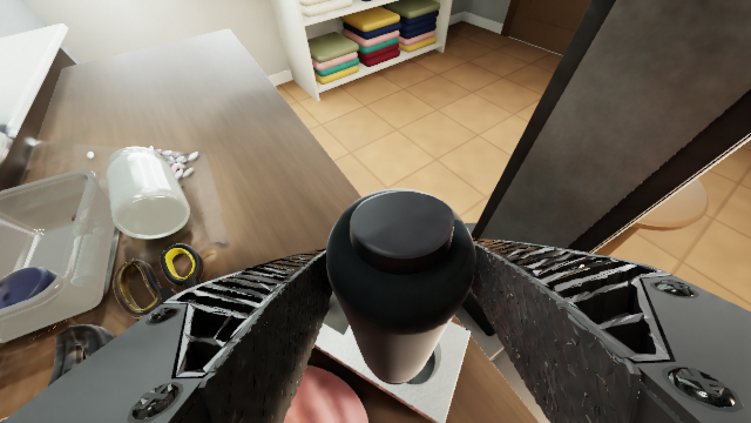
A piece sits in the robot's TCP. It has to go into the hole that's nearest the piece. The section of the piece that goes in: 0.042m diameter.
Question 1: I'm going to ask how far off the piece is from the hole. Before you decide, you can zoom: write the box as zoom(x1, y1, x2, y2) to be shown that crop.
zoom(280, 133, 570, 423)
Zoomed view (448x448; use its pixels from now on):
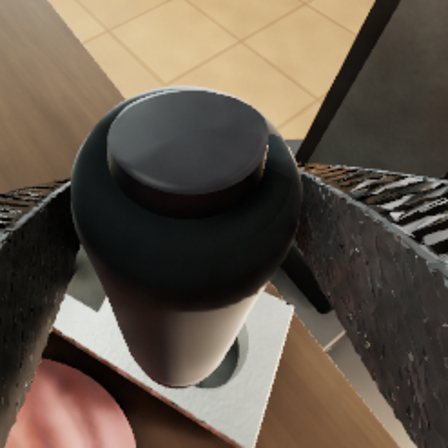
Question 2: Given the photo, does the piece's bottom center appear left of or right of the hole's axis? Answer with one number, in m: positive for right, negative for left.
-0.014
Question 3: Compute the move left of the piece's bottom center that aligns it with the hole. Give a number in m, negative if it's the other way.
-0.014
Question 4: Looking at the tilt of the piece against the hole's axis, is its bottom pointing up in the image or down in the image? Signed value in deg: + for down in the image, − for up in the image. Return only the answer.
7
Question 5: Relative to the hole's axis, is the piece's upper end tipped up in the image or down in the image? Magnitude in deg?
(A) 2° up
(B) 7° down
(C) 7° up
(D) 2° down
C
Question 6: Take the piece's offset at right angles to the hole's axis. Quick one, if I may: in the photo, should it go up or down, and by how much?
Up, 5 mm
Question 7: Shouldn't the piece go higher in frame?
Yes
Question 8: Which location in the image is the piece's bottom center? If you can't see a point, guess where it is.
(175, 337)
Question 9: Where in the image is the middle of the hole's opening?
(203, 335)
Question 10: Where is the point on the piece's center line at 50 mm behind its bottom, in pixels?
(177, 294)
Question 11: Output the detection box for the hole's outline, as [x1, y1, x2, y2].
[159, 289, 248, 388]
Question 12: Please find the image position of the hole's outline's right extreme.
(248, 335)
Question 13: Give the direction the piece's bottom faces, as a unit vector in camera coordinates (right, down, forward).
[0.04, 0.69, 0.73]
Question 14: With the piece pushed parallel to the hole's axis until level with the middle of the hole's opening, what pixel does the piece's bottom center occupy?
(174, 346)
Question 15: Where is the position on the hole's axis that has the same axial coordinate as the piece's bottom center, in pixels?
(208, 325)
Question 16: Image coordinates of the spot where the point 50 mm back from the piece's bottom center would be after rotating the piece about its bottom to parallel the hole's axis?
(180, 312)
